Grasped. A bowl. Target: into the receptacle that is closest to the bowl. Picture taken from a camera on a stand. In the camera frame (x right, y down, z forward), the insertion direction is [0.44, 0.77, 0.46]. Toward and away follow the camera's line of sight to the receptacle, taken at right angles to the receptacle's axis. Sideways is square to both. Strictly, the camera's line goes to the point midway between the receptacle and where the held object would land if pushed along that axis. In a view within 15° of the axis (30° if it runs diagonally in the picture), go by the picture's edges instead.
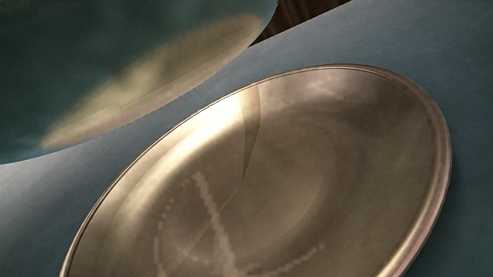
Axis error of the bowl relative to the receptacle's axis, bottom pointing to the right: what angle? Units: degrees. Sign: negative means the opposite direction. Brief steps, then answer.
Bottom at (142, 84)
20 mm back along its center line: (104, 21)
If it were straight, that would be at (99, 23)
The difference has a component of 6.1 px to the right
At about 3.6 px/mm, that's 6.1 / 3.6 = 1.7 mm
Its top leans asin(1.7 / 20) = 5° that way, so its bottom points to the left
Answer: -5

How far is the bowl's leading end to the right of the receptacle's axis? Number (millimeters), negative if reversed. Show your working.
Bottom at (142, 84), receptacle at (225, 158)
Gap along the axis ≈ 36.9 mm
Pushed straight in, it lands at (202, 167)
Its miss has a component of 23.8 px to the left
Scale that way ≈ 2.7 px/mm
Offset = 23.8 / 2.7 = 8.8 mm
Answer: -8.8
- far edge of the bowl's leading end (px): (137, 70)
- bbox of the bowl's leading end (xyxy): [9, 31, 260, 165]
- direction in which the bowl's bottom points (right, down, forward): [0.37, 0.81, 0.46]
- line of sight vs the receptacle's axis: 61 deg
